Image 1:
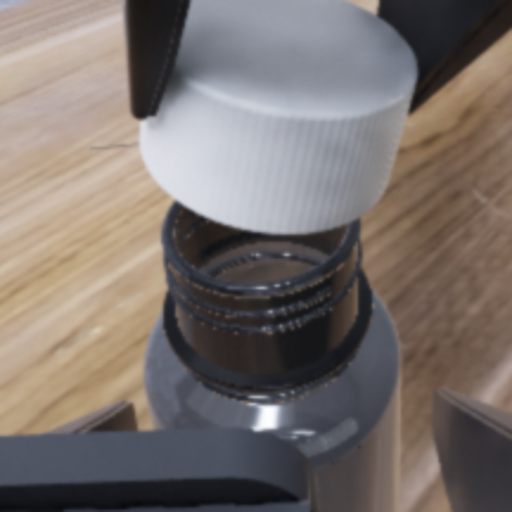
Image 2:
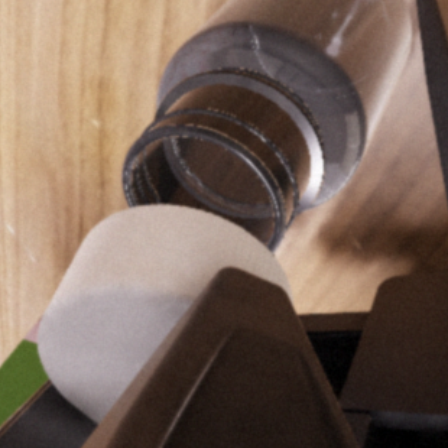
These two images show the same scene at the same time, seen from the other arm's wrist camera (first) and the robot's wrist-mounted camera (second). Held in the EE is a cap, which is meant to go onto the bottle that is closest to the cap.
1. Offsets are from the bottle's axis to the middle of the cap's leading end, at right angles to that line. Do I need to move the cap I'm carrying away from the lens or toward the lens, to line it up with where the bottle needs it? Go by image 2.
I need to move it toward the lens.
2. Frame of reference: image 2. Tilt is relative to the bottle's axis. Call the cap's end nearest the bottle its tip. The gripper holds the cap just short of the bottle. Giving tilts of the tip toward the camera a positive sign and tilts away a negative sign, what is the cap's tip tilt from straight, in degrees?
-8°
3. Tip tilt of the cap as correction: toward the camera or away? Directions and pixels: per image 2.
As correction, the tip should be tilted 8° toward the camera.
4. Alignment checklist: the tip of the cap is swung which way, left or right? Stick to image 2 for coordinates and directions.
left
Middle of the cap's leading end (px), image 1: [266, 144]
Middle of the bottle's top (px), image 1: [260, 216]
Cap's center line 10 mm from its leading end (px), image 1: [276, 88]
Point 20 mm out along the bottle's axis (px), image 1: [251, 112]
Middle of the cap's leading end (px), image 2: [179, 292]
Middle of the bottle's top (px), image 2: [197, 205]
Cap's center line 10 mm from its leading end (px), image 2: [165, 336]
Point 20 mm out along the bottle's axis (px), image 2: [147, 275]
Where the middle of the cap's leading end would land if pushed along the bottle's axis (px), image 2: [220, 229]
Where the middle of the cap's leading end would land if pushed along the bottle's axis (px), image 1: [273, 240]
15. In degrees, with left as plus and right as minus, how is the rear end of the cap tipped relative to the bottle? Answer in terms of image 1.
-12°
